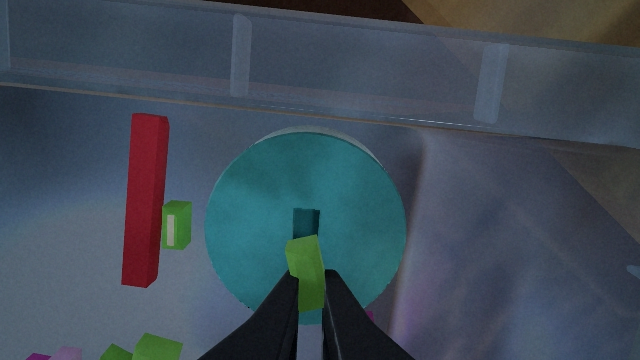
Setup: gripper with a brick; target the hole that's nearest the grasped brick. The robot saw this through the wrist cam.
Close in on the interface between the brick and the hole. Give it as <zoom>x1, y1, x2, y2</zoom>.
<zoom>230, 170, 380, 320</zoom>
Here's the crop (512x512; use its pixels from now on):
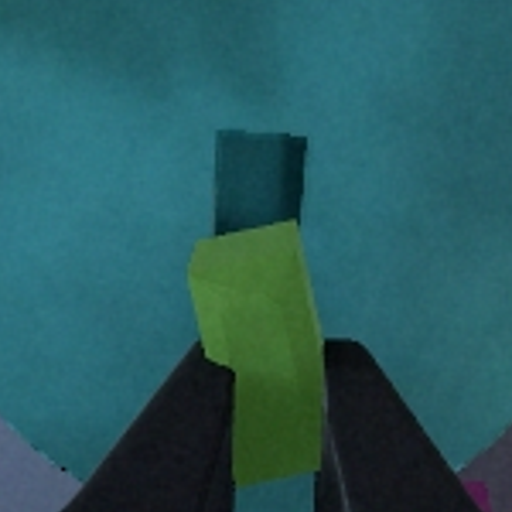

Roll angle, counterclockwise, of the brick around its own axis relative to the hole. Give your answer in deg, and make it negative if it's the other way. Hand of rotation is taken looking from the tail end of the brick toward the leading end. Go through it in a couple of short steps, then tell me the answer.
Across its leading end, its midline runs from x=218, y=340 to x=318, y=318
Matched to the hole, that would run from x=217, y=326 to x=319, y=333
So it's rolled about 17° counterclockwise
Final answer: 17

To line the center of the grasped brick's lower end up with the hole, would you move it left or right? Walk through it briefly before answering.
Leading end at x=268, y=329, hole at x=256, y=217
Gap along the axis ≈ 27.5 mm
Pushed straight in, it lands at x=279, y=217
Its miss has a component of 23.0 px right
Scale that way ≈ 10.45 px/mm
Offset = 23.0 / 10.45 = 2.2 mm
Final answer: left

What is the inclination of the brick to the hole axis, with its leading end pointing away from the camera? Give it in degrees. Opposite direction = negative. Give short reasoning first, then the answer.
If it were straight, the brick would be seen about 23° from end-on
It's seen about 17° from end-on
Its tail end leans 23 - 17 = 6° toward the camera, so its leading end points away from the camera
Final answer: 6

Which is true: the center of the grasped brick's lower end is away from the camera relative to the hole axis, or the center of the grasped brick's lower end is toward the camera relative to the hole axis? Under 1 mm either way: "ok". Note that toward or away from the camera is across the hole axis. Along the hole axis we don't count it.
ok

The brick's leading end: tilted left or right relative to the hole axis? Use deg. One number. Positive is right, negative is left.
-1

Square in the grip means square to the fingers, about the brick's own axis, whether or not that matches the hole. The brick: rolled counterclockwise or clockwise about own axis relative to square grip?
counterclockwise
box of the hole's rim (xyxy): [205, 129, 307, 302]
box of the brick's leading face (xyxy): [195, 219, 340, 438]
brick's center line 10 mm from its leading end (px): x=266, y=371
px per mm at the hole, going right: 10.5
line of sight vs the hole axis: 19°
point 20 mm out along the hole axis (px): x=245, y=294
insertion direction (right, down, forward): [0.01, -0.20, 0.98]
